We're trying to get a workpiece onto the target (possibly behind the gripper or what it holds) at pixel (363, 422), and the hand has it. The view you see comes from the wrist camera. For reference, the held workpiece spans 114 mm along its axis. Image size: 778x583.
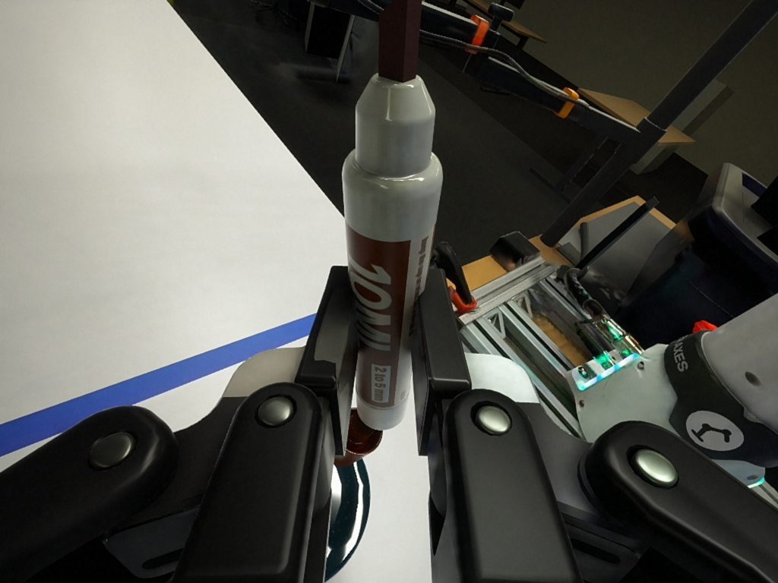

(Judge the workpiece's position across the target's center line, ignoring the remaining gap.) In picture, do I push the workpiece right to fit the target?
No

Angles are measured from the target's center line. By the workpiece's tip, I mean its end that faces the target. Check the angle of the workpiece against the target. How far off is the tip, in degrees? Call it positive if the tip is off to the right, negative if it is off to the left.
+19°

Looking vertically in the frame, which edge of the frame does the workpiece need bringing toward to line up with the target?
The bottom edge

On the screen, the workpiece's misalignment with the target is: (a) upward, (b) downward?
(a) upward

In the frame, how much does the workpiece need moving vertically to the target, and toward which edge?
5.0 mm, toward the bottom edge
